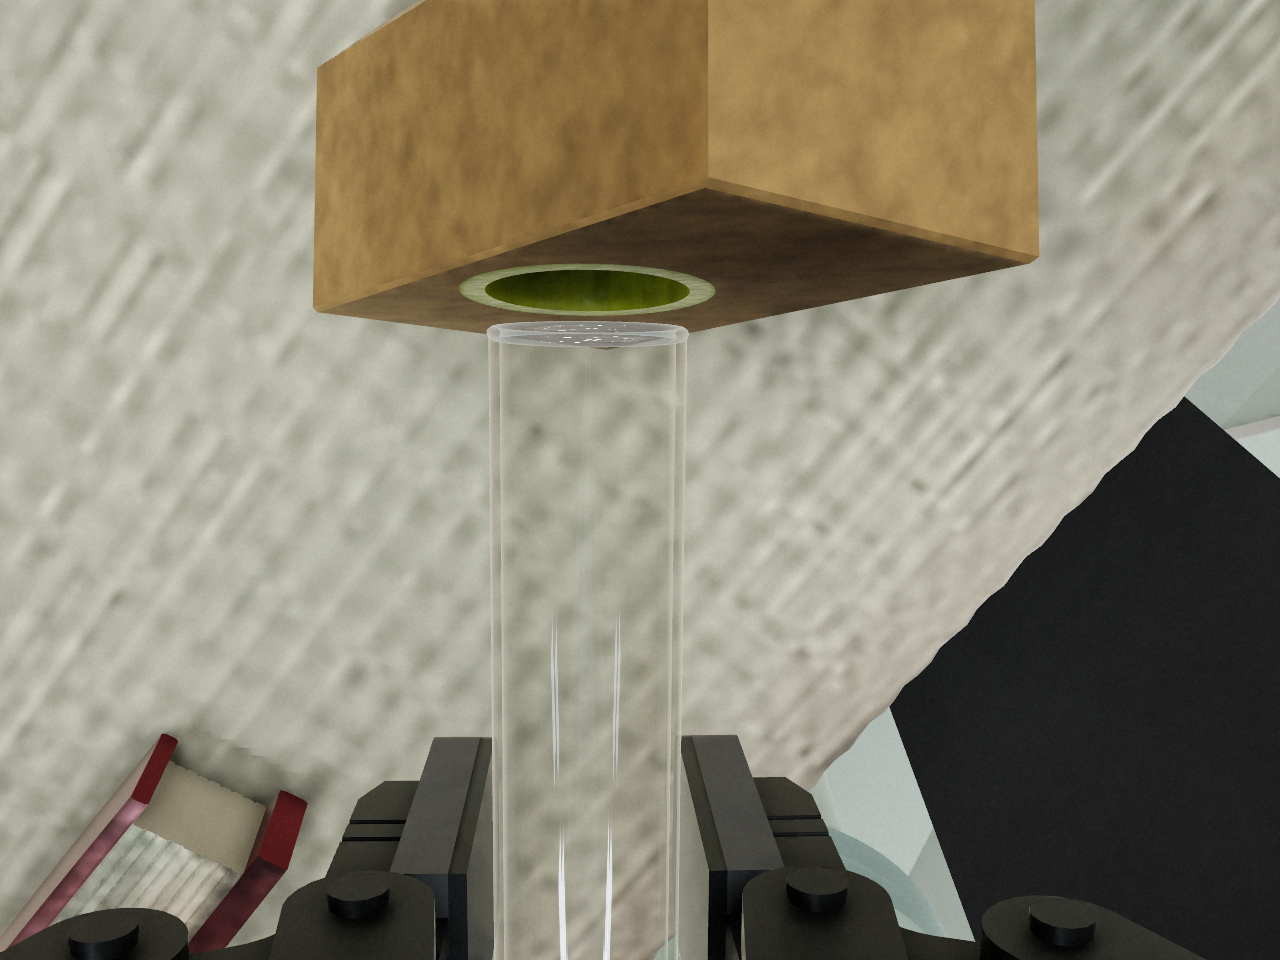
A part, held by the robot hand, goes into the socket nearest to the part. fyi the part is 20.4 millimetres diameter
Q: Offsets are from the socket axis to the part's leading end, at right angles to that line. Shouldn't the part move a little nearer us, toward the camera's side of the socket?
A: No
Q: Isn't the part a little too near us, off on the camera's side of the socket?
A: Yes
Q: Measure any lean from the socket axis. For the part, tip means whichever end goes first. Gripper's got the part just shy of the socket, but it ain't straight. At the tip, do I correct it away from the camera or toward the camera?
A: Away
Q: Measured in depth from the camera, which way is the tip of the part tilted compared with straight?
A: Toward the camera
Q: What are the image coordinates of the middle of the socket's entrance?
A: [587, 292]
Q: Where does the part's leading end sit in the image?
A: [588, 326]
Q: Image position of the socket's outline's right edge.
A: [689, 292]
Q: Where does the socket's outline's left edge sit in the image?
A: [484, 291]
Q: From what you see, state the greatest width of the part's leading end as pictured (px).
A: 202
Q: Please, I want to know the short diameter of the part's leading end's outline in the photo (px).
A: 12
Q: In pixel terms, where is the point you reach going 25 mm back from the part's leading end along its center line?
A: [587, 568]
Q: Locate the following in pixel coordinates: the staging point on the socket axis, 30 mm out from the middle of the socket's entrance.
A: [586, 580]
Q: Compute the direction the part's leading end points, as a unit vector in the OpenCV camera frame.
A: [0.01, -0.99, -0.17]
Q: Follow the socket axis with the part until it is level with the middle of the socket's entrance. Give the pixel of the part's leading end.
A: [588, 283]
